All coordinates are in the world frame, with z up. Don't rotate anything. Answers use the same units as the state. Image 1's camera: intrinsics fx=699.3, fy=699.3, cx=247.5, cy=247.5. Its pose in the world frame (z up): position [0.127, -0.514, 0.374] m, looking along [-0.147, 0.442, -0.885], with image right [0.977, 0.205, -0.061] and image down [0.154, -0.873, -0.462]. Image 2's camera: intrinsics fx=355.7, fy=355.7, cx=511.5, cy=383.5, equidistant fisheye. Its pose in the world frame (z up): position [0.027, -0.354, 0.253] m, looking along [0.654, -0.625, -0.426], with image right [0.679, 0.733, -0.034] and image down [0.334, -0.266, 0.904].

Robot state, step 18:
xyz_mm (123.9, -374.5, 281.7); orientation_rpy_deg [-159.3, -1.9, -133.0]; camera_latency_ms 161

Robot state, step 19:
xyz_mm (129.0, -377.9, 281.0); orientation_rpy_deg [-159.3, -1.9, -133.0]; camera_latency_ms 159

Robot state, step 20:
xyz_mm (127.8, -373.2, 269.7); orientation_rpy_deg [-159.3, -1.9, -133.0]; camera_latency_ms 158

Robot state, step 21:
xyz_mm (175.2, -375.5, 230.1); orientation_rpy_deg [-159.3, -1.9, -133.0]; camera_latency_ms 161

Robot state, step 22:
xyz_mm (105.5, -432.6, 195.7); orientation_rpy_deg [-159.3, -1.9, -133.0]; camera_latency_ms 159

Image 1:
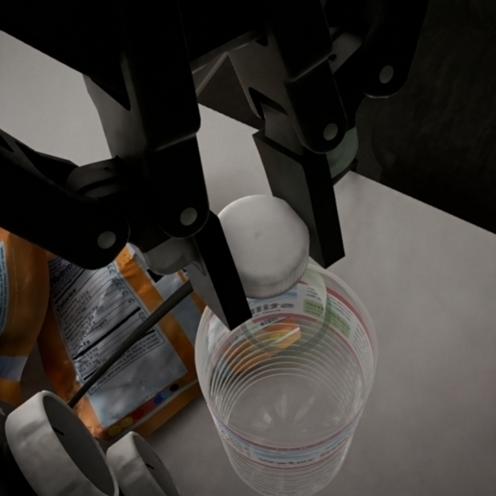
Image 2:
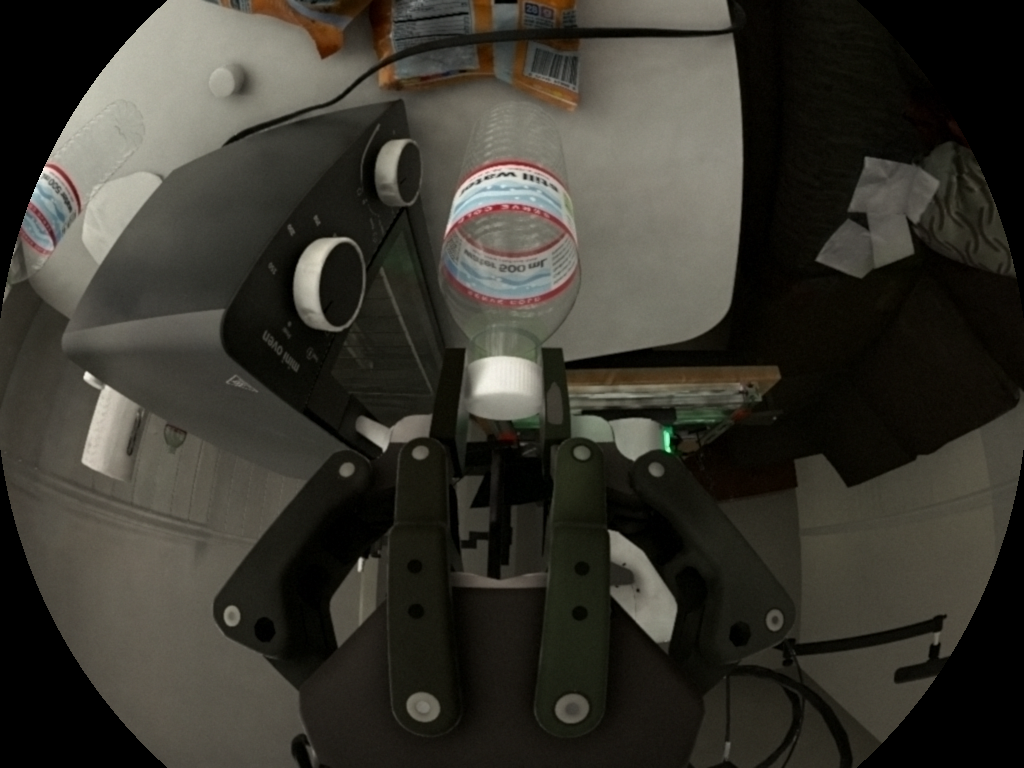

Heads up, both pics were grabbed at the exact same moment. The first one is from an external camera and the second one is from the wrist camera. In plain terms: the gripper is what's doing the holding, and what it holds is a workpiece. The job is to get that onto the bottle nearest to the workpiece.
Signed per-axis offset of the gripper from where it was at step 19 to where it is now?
(-23.5, -54.7, -85.3)
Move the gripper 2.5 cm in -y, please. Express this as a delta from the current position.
(0.0, -25.0, 0.0)
